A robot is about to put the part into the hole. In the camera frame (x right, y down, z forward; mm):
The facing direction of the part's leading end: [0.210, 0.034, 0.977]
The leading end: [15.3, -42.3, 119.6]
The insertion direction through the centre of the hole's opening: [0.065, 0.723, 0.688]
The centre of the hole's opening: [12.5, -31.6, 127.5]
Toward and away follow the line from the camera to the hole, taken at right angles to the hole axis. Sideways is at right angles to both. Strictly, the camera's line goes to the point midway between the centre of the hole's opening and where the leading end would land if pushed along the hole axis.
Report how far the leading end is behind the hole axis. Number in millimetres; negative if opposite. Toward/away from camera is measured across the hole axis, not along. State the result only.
2.0
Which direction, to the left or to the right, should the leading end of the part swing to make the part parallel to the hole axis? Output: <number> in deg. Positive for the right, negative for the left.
-6
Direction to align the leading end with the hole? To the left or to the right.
Left
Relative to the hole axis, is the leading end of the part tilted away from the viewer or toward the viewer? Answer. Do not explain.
Away
